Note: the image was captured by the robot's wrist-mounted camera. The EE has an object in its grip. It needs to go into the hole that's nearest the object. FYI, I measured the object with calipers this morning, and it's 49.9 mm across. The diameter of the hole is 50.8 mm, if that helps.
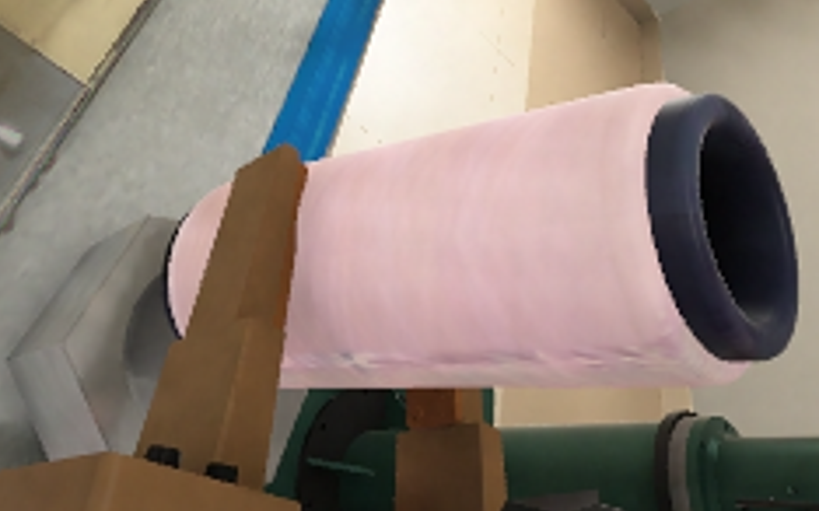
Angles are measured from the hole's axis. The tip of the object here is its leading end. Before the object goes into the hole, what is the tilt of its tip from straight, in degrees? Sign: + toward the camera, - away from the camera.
-4°
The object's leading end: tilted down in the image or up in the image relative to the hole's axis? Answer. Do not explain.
up
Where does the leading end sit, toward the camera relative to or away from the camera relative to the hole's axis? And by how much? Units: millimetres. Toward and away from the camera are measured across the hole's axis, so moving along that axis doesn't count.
3.3 mm toward
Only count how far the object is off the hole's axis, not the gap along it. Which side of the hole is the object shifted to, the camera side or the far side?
The camera side, 3.3 mm.
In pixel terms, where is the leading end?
[248, 280]
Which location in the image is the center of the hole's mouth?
[210, 347]
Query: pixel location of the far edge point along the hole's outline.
[281, 326]
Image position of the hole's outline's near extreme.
[125, 373]
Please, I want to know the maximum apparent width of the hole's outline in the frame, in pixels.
189
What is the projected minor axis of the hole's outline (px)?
159
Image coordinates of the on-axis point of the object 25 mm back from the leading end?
[307, 273]
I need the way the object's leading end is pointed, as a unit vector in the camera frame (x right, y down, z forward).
[-0.63, 0.21, 0.74]
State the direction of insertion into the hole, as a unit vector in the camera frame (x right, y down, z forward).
[-0.65, 0.32, 0.68]
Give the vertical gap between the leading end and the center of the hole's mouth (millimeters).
29.4
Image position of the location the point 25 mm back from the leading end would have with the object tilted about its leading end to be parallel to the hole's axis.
[310, 260]
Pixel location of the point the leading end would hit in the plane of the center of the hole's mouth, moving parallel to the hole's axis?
[190, 299]
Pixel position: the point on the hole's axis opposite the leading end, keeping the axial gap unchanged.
[272, 334]
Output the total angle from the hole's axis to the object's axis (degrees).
7
